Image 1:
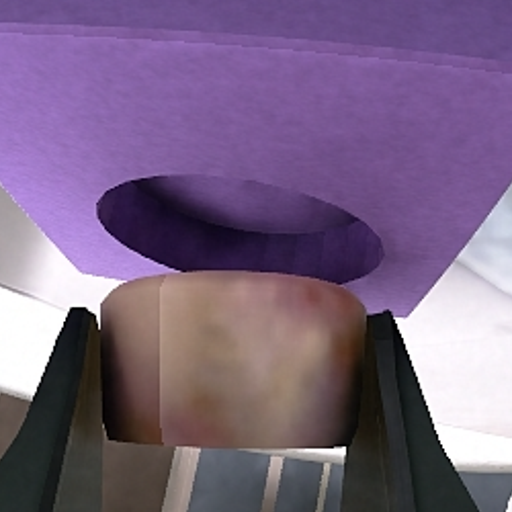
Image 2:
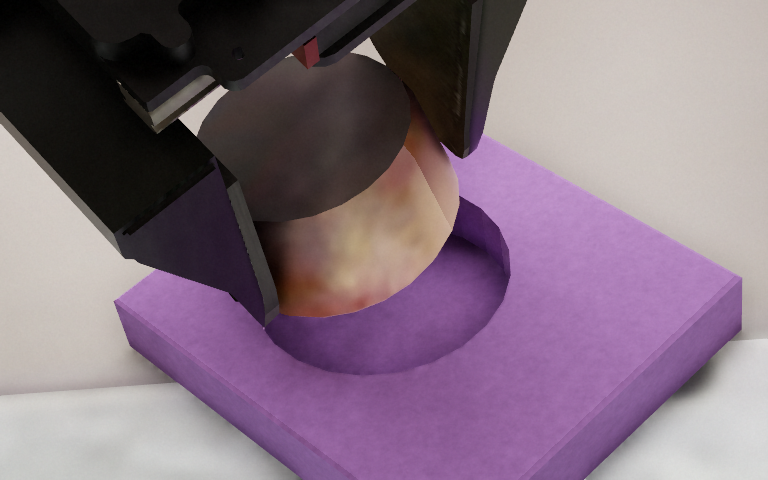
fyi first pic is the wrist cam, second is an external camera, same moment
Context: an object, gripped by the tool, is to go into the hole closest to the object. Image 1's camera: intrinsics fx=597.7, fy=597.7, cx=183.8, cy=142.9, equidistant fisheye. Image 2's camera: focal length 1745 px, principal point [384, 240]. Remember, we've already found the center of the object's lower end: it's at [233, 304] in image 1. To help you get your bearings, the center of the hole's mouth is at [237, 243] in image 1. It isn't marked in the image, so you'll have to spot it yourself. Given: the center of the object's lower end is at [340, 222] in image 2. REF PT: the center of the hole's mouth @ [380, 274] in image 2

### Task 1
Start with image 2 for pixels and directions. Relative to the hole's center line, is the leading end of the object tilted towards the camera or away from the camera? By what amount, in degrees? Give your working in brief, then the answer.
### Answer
If it were straight, the object would be seen about 46° from end-on
It's seen about 43° from end-on
Its rear end leans 46 - 43 = 3° towards the camera, so its leading end points away from the camera
So: away, 3°

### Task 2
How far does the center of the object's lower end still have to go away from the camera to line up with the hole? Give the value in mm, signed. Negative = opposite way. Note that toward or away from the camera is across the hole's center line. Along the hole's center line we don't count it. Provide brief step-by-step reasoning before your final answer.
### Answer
Image 2: leading end at [340, 222], hole at [380, 274]
Image 1: leading end at [233, 304], hole at [237, 243]
Let g be the gap along the axis, d the offset away from image 2's camera, and s the offset to the right in image 2
s ≈ -6.4 mm
In image 2 it looks 12.9 mm out along the axis: 0.69 g + 0.72 d + 0.01 s = 12.9
In image 1 it looks 12.9 mm out along the axis: 0.94 g + 0.3 d - 0.17 s = 12.9
Solving: g = 9.8 mm, d = 8.6 mm
So: -8.6

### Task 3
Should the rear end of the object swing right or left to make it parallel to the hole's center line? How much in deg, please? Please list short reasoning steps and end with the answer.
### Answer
Leading end at [340, 222]
30 mm back along its center line: [300, 132]
If it were straight, that would be at [318, 122]
The difference has a component of 19.6 px left
At about 4.77 px/mm, that's 19.6 / 4.77 = 4.1 mm
Its rear end leans asin(4.1 / 30) = 8° that way, so its leading end points right
So: right, 8°
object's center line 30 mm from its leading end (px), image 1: [228, 447]
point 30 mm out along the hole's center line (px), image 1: [209, 391]
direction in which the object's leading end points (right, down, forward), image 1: [0.05, -0.88, 0.47]
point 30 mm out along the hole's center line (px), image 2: [360, 177]
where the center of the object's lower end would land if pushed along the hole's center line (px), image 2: [346, 253]
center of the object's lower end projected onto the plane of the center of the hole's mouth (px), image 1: [241, 261]
